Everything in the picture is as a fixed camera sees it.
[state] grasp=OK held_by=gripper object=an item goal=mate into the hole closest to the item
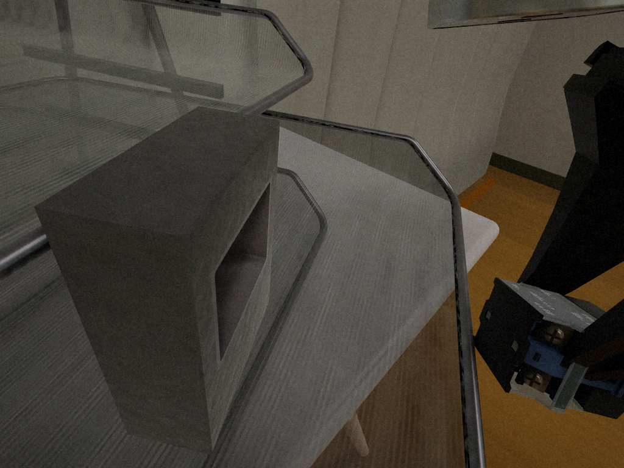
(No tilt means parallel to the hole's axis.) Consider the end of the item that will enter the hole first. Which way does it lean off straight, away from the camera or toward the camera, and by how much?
Toward the camera, 3°
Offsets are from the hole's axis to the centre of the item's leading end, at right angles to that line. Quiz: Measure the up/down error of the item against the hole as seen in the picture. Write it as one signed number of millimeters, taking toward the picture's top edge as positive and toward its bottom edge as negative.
-3.8 mm
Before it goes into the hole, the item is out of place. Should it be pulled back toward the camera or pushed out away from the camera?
Pulled back
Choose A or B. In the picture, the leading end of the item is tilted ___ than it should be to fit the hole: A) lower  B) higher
B
